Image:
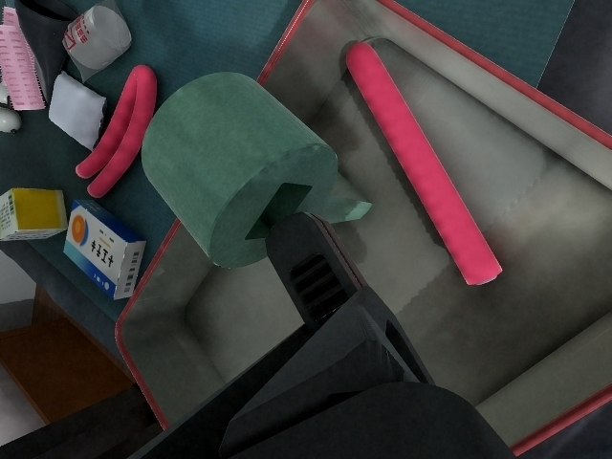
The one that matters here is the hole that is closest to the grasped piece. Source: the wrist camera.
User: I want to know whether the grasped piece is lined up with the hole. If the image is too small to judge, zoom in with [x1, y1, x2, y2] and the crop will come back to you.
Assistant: [210, 170, 390, 350]
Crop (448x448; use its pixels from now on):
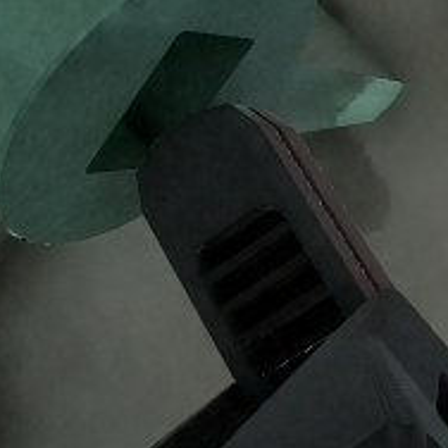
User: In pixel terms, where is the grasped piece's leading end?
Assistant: [196, 129]
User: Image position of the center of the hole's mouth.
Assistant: [172, 105]
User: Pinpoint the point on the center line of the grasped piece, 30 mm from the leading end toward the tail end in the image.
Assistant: [305, 314]
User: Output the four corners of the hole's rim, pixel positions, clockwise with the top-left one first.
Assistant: [180, 29], [257, 39], [165, 165], [82, 174]
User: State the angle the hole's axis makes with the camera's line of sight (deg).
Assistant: 64°
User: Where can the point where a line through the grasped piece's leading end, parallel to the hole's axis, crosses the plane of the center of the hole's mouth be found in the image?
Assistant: [173, 104]
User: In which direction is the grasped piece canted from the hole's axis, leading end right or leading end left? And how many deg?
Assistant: Right, 12°
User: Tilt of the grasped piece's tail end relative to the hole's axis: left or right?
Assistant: Left
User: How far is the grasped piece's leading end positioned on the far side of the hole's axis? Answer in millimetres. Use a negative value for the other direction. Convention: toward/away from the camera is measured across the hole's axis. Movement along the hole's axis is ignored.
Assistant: 0.3
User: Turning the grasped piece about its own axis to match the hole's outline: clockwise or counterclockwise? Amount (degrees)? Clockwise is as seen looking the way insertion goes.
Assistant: Counterclockwise, 8°
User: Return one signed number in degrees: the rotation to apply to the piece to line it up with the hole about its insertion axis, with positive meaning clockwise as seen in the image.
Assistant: -8
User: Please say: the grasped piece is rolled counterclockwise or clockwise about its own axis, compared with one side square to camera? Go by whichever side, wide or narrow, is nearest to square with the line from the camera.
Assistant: Counterclockwise
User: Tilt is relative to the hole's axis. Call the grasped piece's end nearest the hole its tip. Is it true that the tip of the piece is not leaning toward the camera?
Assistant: No
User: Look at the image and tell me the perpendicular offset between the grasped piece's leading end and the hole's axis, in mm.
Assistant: 0.3 mm
